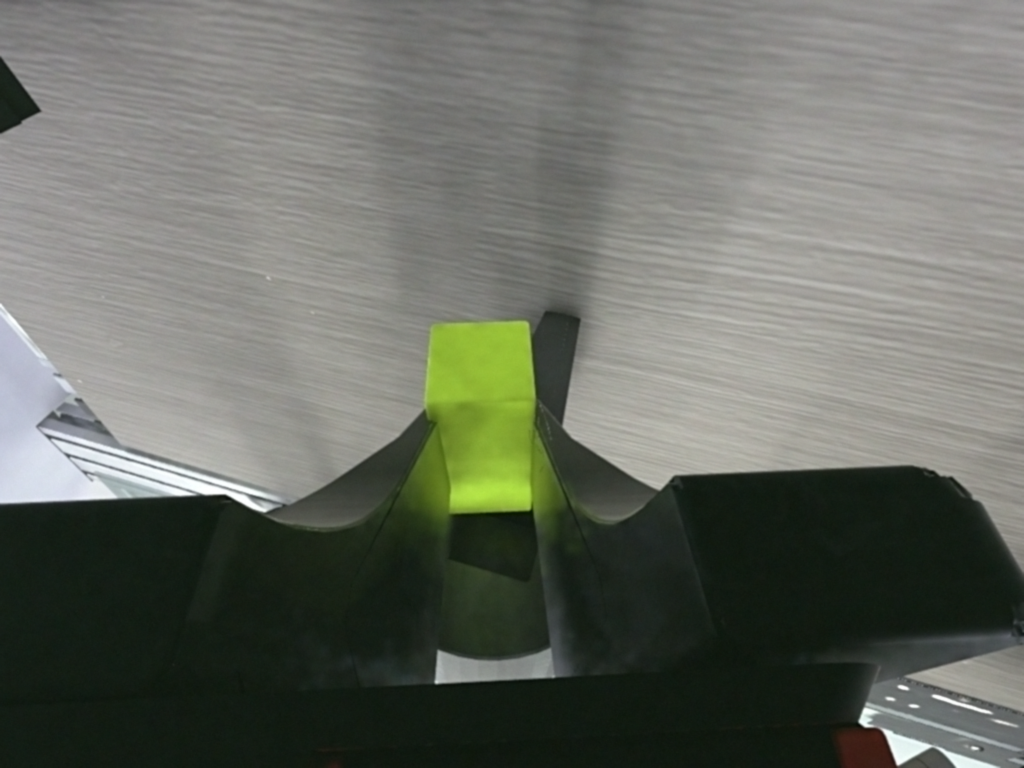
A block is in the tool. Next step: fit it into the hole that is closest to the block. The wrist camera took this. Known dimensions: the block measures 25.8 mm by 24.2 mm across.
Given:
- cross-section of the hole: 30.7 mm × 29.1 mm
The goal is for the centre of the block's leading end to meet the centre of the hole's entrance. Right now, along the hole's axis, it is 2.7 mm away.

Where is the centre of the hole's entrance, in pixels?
[494, 518]
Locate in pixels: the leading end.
[488, 474]
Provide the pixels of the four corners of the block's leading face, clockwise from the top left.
[450, 440], [526, 438], [531, 511], [447, 515]
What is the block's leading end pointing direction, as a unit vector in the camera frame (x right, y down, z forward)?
[0.01, 0.66, 0.75]
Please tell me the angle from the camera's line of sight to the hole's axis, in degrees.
27°
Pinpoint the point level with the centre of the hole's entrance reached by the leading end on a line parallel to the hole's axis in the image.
[488, 479]
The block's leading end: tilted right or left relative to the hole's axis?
right
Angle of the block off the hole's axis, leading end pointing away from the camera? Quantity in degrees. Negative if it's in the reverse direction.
0
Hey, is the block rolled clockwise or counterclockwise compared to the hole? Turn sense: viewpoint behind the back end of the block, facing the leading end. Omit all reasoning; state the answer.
counterclockwise
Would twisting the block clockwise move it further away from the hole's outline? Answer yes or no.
No
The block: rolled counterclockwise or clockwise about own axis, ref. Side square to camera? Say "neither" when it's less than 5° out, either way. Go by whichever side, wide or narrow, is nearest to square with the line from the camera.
neither
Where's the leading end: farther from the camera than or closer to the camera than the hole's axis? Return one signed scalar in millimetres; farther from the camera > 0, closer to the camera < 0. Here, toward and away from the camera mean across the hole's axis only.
+13
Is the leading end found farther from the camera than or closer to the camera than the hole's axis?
farther
